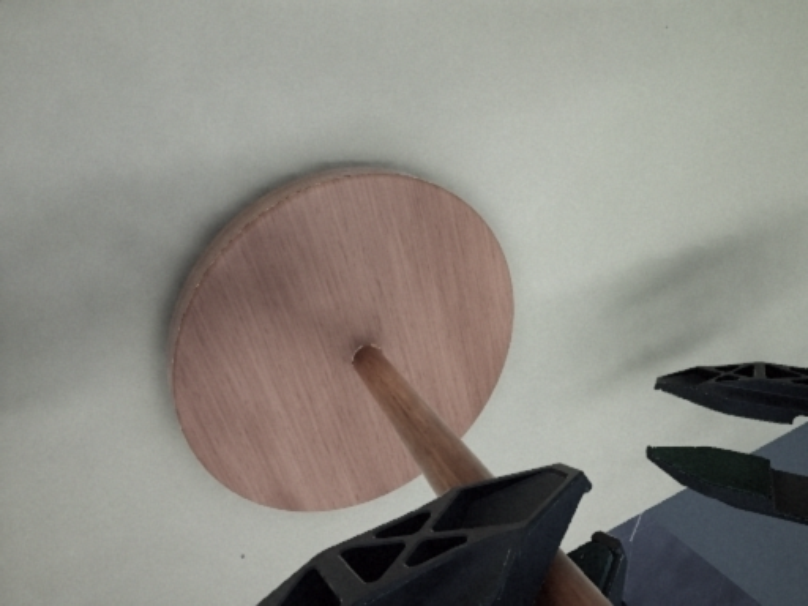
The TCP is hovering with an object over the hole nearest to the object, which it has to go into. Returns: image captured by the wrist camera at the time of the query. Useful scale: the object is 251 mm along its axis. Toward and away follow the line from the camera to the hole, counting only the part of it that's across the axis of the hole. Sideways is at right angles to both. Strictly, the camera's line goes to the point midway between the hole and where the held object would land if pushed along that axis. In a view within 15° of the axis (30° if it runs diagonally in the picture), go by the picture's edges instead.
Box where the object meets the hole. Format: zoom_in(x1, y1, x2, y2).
zoom_in(330, 290, 490, 450)
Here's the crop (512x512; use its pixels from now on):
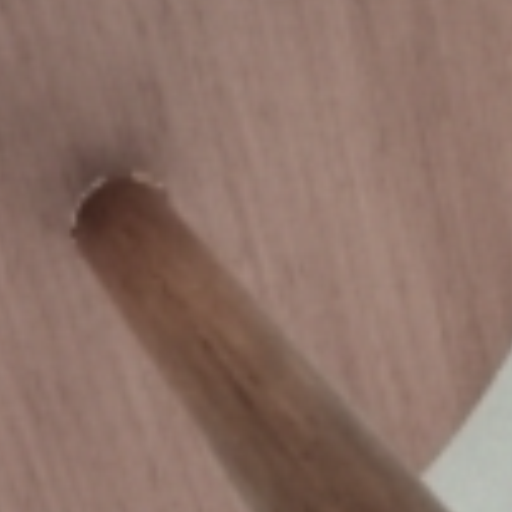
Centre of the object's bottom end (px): x=121, y=225
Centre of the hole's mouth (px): x=121, y=219
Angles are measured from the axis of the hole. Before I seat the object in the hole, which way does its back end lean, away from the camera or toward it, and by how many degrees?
Toward the camera, by 20 degrees.
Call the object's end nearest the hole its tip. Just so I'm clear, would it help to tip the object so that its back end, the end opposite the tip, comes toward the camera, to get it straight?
No
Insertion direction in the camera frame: [-0.47, -0.35, 0.81]
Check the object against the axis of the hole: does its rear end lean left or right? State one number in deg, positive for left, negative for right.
2
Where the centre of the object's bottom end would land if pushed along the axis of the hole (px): x=109, y=212
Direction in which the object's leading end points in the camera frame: [-0.24, -0.14, 0.96]
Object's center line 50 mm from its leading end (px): x=214, y=348
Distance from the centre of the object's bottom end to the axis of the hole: 2 mm
